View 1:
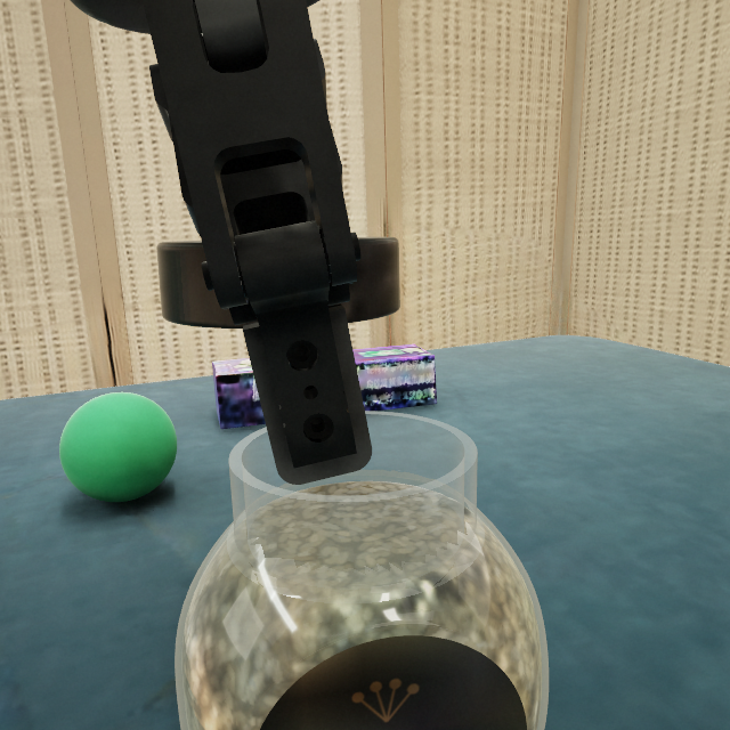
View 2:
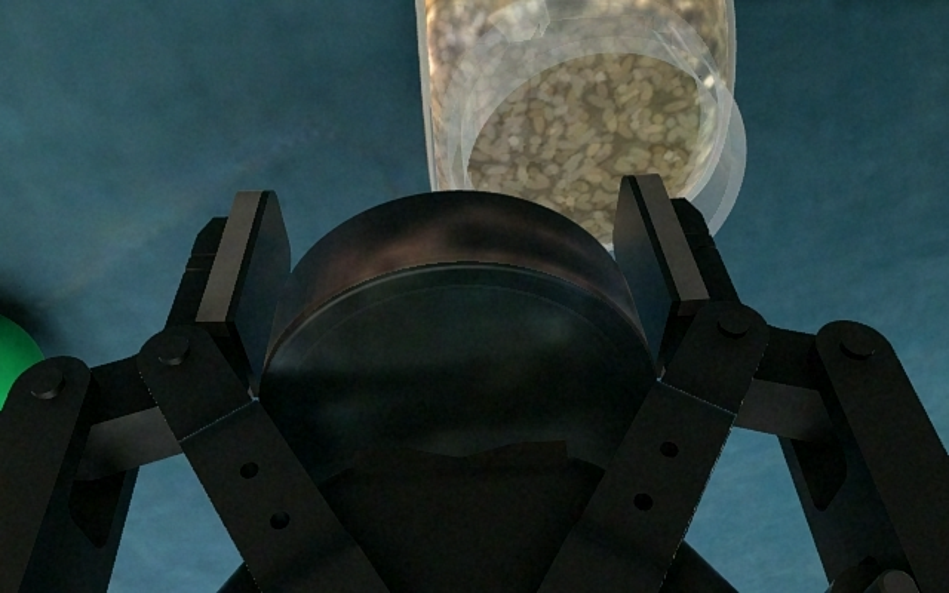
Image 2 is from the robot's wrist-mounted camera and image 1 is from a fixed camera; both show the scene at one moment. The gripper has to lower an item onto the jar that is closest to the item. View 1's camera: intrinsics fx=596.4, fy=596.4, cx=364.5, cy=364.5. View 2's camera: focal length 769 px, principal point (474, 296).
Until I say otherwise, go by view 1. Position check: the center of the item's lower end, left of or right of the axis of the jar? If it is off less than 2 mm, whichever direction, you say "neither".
Left
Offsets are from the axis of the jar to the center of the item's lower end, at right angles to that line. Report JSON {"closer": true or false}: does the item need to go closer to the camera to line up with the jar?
{"closer": true}
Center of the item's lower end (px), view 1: (284, 310)
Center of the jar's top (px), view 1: (353, 447)
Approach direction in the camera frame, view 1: [0.03, 0.97, 0.22]
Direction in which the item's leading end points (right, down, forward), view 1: [0.02, 0.98, 0.22]
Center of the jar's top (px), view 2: (598, 182)
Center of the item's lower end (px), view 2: (456, 344)
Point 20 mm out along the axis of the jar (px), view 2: (618, 236)
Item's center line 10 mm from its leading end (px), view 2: (458, 382)
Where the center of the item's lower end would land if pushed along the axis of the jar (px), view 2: (450, 249)
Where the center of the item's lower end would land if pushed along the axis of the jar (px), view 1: (290, 414)
